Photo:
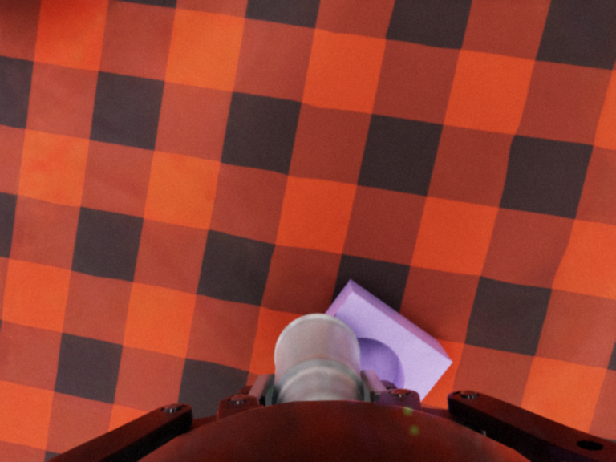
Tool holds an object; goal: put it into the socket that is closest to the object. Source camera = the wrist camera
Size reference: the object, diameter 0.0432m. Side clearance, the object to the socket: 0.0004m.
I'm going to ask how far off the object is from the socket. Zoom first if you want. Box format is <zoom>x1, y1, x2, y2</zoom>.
<zoom>210, 150, 490, 430</zoom>
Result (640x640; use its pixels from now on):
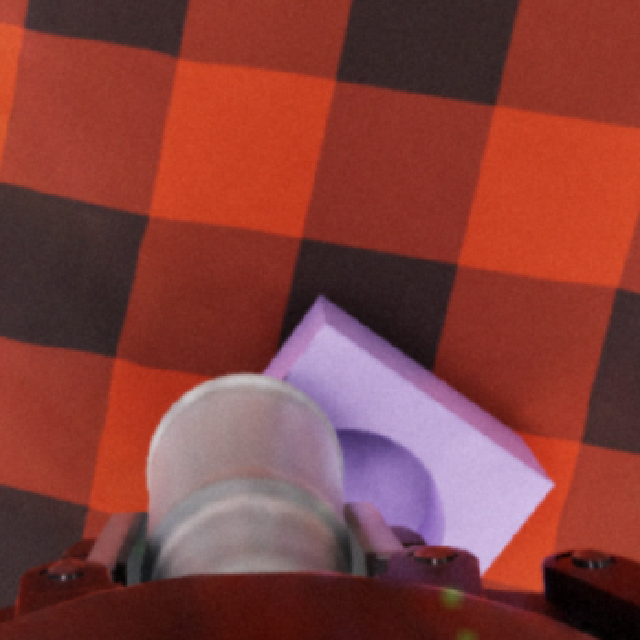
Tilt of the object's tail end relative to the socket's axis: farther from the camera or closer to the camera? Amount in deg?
0°
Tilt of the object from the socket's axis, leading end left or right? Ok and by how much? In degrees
4° left
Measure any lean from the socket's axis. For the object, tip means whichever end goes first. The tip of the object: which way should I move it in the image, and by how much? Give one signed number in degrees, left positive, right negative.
-4°
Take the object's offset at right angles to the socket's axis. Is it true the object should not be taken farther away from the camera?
No
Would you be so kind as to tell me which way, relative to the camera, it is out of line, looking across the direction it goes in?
Toward the camera
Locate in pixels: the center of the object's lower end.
(244, 467)
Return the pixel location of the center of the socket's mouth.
(347, 522)
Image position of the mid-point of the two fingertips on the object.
(249, 559)
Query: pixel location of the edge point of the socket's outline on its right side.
(445, 524)
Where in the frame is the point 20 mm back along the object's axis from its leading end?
(246, 508)
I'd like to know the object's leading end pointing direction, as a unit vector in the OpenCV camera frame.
[0.00, -0.09, 1.00]
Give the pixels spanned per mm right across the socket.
4.4
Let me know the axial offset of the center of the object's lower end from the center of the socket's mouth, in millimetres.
6.2
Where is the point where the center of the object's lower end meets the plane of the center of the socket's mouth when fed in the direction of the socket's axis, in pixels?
(246, 456)
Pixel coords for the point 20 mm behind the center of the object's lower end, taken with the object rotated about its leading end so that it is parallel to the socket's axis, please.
(239, 508)
